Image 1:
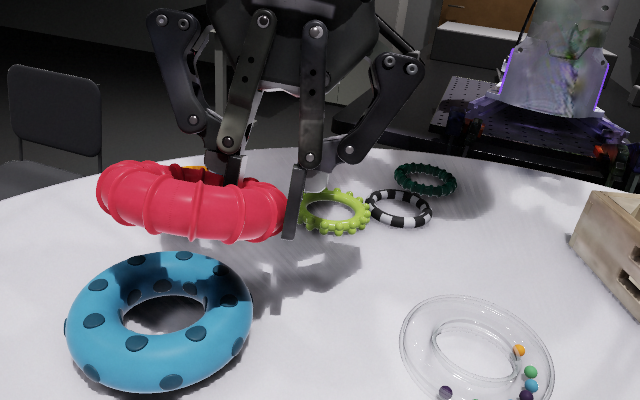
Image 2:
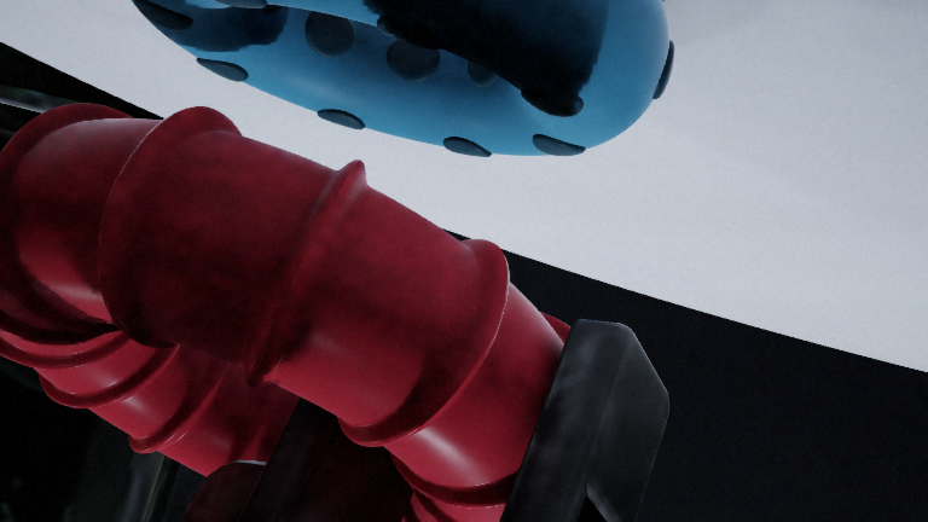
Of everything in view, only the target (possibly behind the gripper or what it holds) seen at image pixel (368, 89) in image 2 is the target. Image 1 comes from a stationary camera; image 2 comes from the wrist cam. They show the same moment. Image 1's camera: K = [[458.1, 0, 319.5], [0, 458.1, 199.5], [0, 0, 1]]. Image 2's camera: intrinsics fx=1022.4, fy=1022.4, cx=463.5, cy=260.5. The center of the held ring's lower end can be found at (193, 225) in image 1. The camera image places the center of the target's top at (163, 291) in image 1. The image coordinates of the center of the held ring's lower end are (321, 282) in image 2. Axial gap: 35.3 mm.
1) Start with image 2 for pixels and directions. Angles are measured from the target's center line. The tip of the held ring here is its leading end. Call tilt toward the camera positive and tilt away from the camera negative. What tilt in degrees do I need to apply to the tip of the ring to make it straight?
+19.9°

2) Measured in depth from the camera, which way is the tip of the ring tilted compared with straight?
Away from the camera

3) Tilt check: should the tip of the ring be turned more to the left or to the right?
left

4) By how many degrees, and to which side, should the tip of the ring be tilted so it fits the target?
10.4° to the left

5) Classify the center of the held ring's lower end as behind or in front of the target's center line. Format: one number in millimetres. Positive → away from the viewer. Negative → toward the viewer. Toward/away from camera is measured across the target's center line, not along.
-20

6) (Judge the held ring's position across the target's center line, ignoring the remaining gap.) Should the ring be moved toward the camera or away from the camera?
away from the camera
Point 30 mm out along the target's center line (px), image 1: (159, 246)
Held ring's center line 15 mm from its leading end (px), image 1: (198, 197)
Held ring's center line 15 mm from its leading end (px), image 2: (277, 367)
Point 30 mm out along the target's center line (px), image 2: (322, 255)
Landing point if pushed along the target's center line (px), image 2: (383, 62)
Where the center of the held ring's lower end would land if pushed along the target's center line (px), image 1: (195, 277)

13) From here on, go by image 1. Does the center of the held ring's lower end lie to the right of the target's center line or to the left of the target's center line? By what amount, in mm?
17 mm right

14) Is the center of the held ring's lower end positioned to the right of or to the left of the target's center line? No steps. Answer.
Right
